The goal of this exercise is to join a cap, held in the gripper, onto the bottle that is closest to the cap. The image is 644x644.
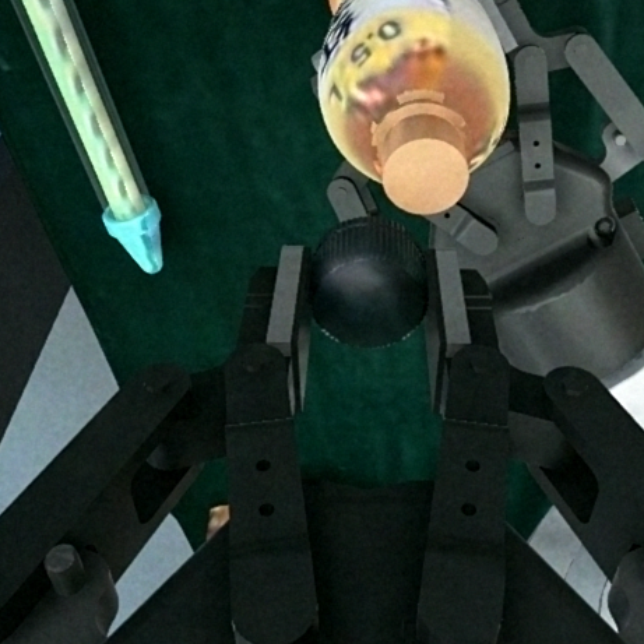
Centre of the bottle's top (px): [425, 178]
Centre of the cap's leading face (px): [368, 266]
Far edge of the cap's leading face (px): [373, 313]
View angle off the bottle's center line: 31°
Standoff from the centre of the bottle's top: 33.3 mm
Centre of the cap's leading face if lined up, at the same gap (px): [434, 245]
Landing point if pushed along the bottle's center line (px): [367, 197]
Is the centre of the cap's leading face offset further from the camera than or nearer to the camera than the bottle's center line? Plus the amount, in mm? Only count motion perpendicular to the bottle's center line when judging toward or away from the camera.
5.3 mm further
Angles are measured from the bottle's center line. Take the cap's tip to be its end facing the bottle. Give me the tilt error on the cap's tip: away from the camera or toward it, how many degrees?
Away from the camera, 4°
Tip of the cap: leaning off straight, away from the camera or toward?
Away
